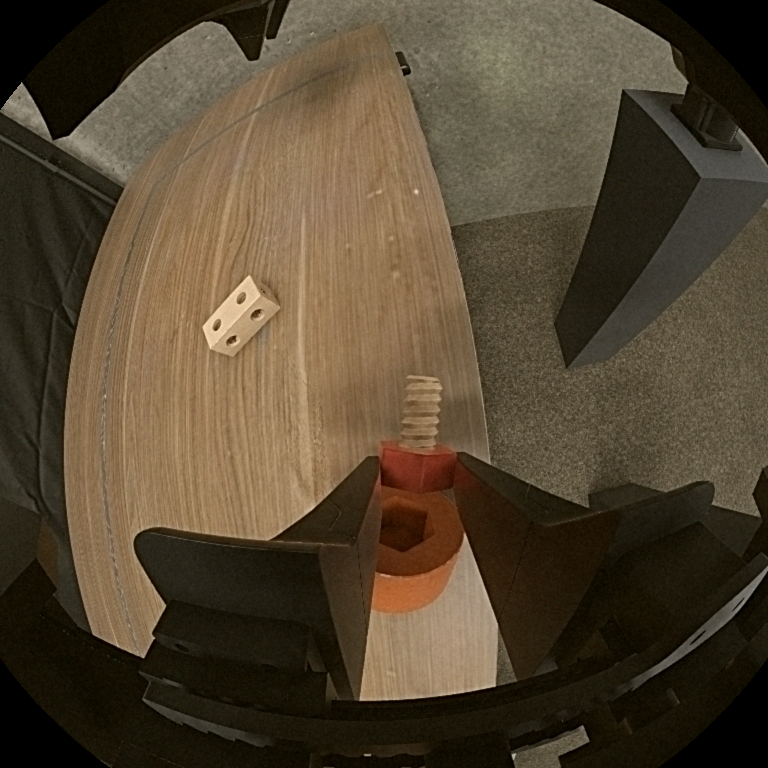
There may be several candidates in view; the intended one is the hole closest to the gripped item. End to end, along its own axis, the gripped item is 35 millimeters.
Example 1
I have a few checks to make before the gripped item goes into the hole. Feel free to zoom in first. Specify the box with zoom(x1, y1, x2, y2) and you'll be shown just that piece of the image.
zoom(220, 350, 530, 660)
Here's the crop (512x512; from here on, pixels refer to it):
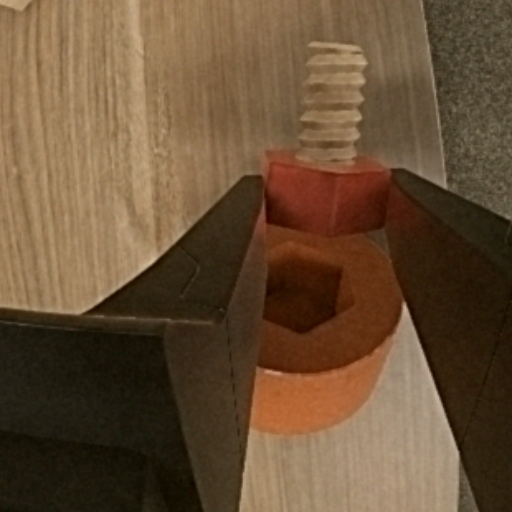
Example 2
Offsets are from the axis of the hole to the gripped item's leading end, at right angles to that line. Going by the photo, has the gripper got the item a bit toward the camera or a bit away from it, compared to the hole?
A bit toward the camera, 11 mm.
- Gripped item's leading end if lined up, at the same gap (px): [308, 183]
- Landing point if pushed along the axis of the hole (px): [303, 317]
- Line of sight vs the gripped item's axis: 74 deg
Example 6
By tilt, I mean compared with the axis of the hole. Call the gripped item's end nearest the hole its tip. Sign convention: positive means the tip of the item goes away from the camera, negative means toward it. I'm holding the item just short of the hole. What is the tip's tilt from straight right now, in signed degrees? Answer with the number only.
-25
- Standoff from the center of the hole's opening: 34 mm
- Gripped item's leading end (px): [318, 217]
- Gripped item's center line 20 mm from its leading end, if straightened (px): [330, 135]
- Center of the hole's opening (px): [295, 284]
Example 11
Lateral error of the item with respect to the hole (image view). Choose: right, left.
Right
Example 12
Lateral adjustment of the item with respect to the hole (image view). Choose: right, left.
Left
